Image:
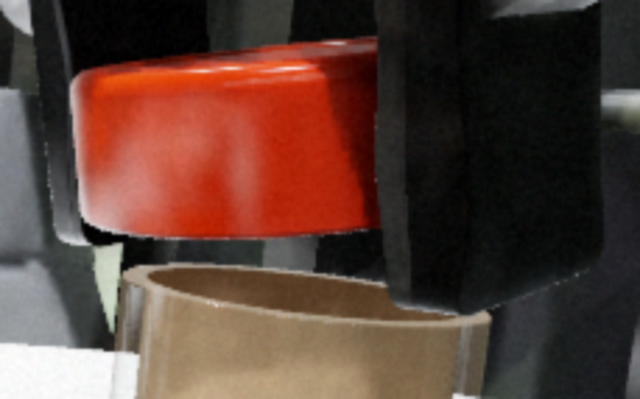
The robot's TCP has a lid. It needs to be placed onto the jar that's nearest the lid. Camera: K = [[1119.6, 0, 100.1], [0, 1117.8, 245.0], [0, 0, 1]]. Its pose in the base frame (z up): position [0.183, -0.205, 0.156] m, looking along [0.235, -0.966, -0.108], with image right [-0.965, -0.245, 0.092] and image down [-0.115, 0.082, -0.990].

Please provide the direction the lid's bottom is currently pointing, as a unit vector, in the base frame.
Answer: [-0.16, -0.13, -0.98]
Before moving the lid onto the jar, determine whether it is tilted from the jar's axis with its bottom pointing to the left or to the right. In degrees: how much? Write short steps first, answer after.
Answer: Bottom at (289, 196)
10 mm back along its center line: (282, 102)
If it were straight, that would be at (299, 102)
The difference has a component of 16.6 px to the left
At about 9.69 px/mm, that's 16.6 / 9.69 = 1.7 mm
Its back end leans asin(1.7 / 10) = 10° that way, so its bottom points to the right
Answer: Right, 10°
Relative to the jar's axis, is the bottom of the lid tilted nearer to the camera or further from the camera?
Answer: Further
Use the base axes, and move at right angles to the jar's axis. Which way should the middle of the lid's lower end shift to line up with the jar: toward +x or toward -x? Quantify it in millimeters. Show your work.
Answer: Move to the right ≈ 2.3 mm, along [-1.00, -0.07, 0.00]
Move further from the camera ≈ -1.1 mm, along [0.07, -1.00, 0.00]
x: 2.3 × -1.0 + -1.1 × 0.07 = -2.4 mm
Answer: -x, 2.4 mm
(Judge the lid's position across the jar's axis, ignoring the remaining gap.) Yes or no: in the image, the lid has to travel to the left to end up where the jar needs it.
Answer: No
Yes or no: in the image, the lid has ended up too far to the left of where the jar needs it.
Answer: Yes
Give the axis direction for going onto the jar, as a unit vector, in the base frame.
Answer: [0.00, 0.00, -1.00]
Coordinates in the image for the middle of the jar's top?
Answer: (301, 289)
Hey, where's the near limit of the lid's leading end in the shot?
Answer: (287, 239)
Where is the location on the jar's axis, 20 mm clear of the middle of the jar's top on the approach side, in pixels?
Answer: (322, 99)
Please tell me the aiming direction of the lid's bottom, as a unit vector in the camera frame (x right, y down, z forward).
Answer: [0.10, 0.98, 0.19]
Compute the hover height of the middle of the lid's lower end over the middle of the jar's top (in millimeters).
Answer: 9.6 mm
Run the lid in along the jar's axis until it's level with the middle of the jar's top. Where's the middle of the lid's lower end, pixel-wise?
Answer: (279, 285)
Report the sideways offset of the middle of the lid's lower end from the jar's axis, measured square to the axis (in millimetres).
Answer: 2.5 mm
